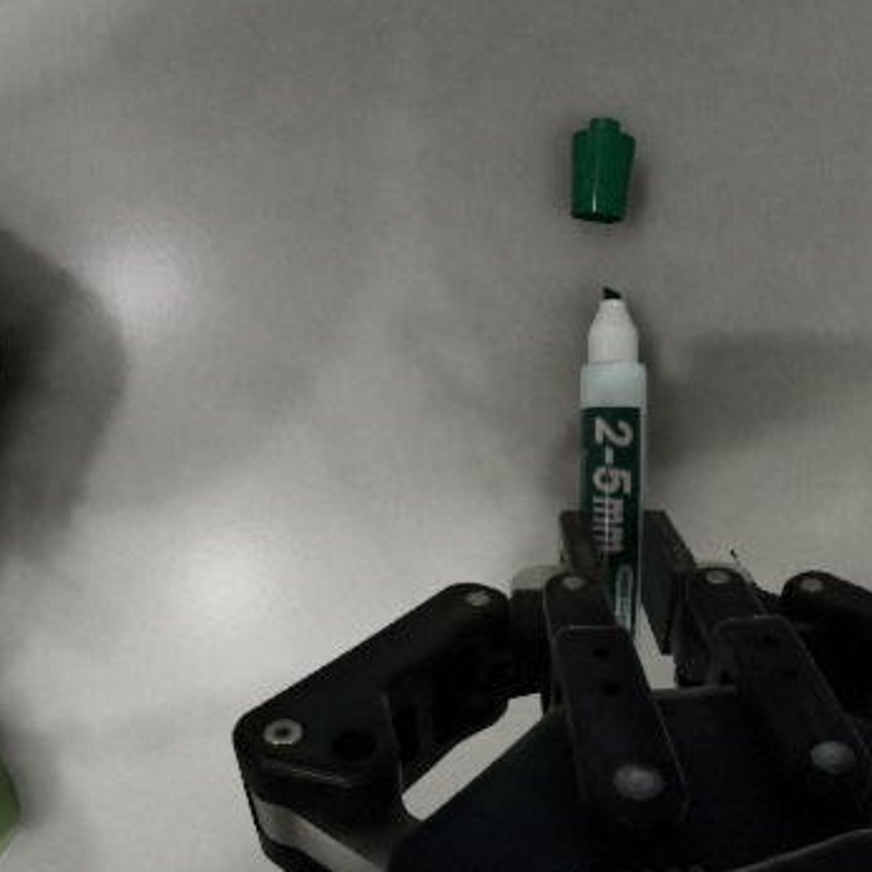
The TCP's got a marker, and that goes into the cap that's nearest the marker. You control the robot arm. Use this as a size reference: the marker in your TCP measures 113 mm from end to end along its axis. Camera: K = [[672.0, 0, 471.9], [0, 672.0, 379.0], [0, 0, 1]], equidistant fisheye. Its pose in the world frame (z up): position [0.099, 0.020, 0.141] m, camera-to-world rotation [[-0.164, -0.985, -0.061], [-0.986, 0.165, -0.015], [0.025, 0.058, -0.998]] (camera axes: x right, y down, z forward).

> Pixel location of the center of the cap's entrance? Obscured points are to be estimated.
[598, 217]
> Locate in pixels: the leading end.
[608, 286]
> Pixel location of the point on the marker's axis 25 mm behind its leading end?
[609, 377]
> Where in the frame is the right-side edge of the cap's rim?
[622, 219]
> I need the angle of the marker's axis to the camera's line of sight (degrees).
74 degrees
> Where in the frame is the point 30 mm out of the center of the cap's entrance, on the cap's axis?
[589, 325]
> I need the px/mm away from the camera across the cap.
0.7
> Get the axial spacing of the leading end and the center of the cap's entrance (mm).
19 mm
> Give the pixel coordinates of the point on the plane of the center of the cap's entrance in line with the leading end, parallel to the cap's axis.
[614, 217]
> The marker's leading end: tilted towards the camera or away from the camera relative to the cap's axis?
away
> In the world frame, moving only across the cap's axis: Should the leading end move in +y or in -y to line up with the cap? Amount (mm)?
+y, 4 mm
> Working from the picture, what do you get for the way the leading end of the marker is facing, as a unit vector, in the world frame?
[0.96, -0.19, -0.19]
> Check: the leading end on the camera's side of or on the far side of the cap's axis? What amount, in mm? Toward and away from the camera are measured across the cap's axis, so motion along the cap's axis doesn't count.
Can't tell exactly from this view: probably between 6 mm to the camera's side and 9 mm to the far side. A closer look or another angle would help.
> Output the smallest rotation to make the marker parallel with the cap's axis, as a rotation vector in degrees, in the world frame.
[-3, -11, -4]
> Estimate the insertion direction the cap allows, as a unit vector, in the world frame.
[0.97, -0.26, 0.00]
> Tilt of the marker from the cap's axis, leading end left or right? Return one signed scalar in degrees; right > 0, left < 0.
-6
